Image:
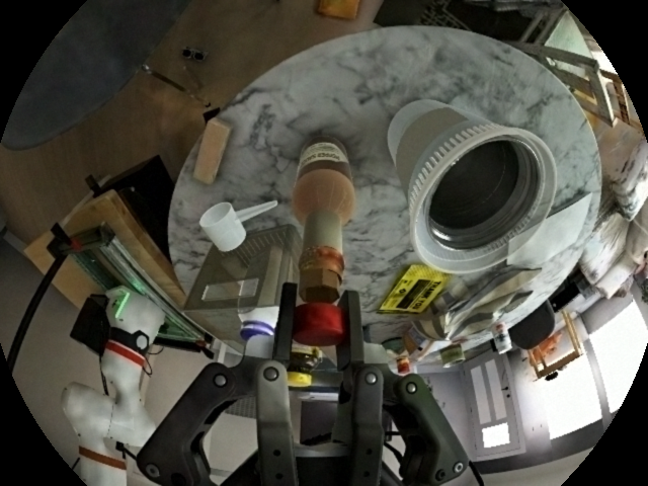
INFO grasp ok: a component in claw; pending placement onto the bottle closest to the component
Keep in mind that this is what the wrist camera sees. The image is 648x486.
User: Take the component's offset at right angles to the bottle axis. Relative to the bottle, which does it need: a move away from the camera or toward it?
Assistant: toward
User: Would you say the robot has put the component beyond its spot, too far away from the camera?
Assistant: Yes
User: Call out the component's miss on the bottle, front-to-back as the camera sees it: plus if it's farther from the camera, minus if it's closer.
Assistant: +2.7 mm
